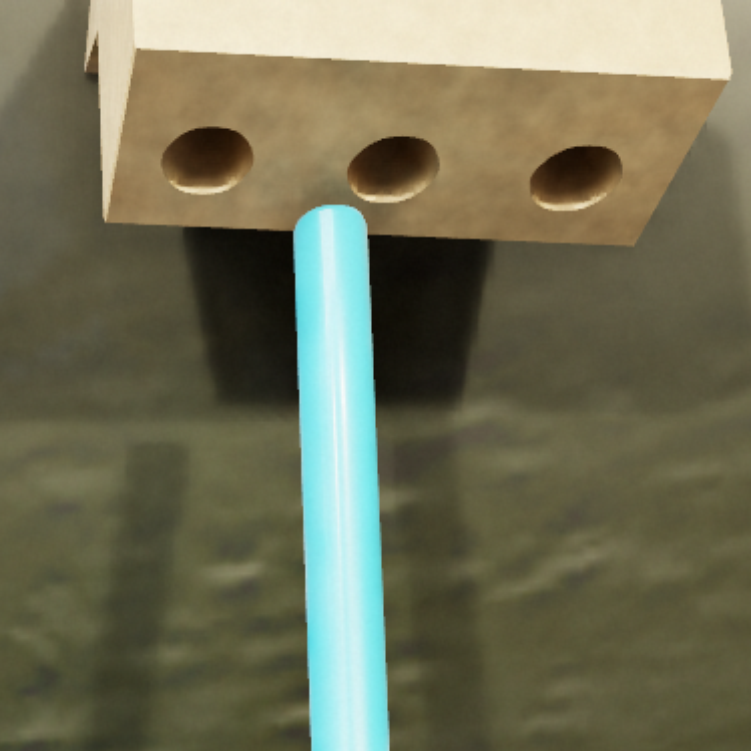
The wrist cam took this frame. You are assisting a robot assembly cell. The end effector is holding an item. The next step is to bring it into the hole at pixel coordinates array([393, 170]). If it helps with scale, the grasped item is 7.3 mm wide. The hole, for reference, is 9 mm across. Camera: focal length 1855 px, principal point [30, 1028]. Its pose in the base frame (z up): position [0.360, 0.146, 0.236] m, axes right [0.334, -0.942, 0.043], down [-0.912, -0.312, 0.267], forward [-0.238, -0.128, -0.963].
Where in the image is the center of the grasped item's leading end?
[329, 221]
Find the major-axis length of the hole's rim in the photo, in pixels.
93 px
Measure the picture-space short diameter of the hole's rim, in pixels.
64 px
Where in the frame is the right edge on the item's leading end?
[367, 216]
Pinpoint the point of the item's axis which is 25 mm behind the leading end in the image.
[338, 452]
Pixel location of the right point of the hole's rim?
[440, 162]
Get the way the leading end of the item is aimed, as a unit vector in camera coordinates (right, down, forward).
[-0.01, -0.98, 0.18]
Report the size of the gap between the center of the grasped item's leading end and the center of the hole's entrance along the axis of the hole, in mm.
2.2 mm
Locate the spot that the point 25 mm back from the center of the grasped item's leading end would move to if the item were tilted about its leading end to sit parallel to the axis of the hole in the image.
[345, 438]
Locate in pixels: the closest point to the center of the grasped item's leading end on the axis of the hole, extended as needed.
[394, 189]
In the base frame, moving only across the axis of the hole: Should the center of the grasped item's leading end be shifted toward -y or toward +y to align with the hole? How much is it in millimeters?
-y, 4.4 mm
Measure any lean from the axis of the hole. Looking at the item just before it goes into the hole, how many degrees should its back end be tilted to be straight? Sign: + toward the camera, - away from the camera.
+6°
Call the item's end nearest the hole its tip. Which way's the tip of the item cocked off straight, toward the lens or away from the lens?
Toward
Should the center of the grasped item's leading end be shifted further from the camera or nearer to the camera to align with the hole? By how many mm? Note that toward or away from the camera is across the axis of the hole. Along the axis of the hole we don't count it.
Nearer, 3.1 mm
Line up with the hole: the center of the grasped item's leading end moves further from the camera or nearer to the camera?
Nearer
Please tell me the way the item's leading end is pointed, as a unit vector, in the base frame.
[0.85, 0.29, -0.44]
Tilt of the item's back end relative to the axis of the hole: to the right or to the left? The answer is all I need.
Left
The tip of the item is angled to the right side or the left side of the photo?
It is angled to the right side.
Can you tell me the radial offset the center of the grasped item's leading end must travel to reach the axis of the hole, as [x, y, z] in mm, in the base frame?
[4.1, -4.4, 4.0]
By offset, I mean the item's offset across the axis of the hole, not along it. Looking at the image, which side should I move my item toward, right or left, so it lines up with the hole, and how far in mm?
Right, 6.5 mm
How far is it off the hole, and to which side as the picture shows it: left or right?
6.5 mm to the left
